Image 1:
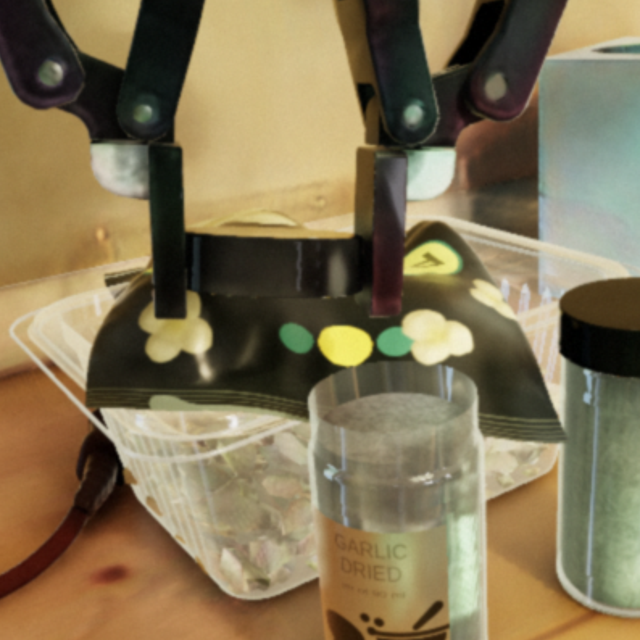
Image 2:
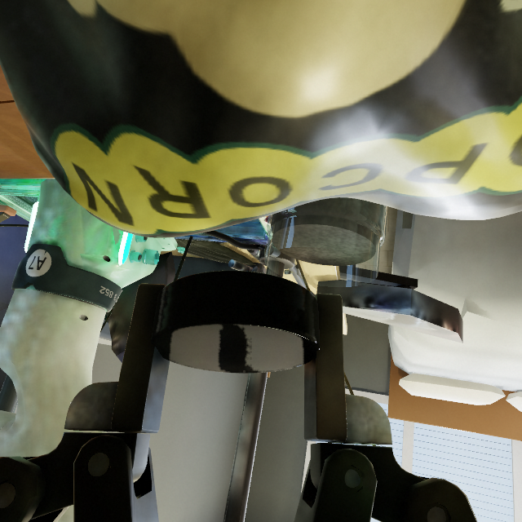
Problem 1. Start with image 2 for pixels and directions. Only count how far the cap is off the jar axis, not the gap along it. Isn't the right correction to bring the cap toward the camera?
No
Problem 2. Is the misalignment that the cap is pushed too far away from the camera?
No
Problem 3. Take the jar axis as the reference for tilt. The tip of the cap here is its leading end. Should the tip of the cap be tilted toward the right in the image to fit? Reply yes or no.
yes
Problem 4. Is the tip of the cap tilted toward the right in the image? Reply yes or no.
no
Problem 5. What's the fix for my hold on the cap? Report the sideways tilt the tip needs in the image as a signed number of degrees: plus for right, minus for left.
9°
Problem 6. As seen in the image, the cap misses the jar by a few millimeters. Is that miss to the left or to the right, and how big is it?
To the left, 23 mm
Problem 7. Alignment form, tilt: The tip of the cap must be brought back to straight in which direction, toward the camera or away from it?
The tip must be brought back 11° toward the camera.
